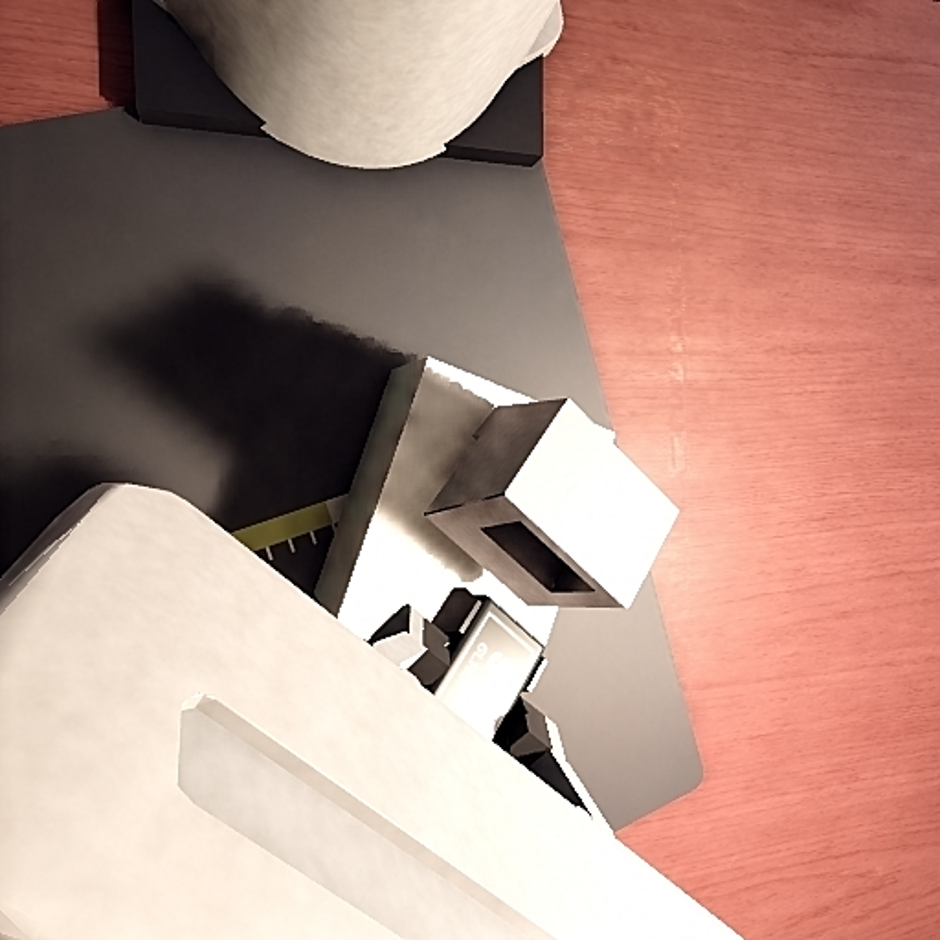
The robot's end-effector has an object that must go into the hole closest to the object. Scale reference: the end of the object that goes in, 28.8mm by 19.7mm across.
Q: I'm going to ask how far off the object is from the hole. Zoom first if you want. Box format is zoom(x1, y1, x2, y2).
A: zoom(370, 440, 690, 760)
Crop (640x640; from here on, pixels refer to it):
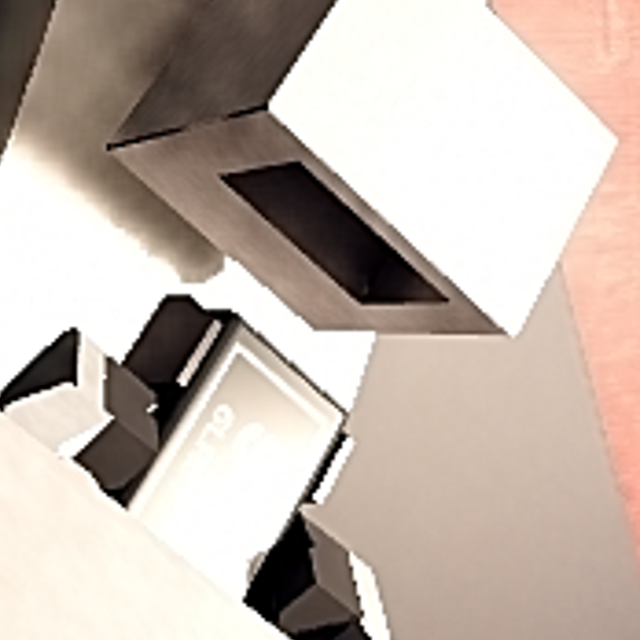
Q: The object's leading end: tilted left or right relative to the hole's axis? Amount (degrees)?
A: Left, 1°
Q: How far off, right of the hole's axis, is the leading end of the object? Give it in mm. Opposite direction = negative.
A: +0.3
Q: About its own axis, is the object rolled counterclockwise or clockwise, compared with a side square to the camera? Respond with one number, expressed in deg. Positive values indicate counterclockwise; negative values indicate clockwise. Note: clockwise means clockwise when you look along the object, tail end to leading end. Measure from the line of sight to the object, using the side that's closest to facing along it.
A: -29
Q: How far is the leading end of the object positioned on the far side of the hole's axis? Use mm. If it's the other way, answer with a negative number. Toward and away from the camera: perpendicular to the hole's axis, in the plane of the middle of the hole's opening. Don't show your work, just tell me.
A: +0.4
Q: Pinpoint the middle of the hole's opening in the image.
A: (331, 237)
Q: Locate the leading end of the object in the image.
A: (262, 352)
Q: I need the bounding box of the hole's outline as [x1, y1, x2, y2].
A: [216, 160, 452, 304]
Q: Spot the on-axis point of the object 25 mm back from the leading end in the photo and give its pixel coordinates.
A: (173, 501)
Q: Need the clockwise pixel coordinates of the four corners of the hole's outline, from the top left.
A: (216, 175), (298, 160), (452, 303), (359, 304)
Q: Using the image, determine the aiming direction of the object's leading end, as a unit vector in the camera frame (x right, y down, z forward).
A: [0.52, -0.73, 0.44]
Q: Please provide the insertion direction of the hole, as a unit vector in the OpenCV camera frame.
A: [0.53, -0.74, 0.42]
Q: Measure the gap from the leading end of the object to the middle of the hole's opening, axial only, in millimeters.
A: 21.1 mm
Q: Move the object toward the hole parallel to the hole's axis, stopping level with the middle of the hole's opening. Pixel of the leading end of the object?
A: (332, 239)
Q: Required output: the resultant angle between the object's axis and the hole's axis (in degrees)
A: 1°
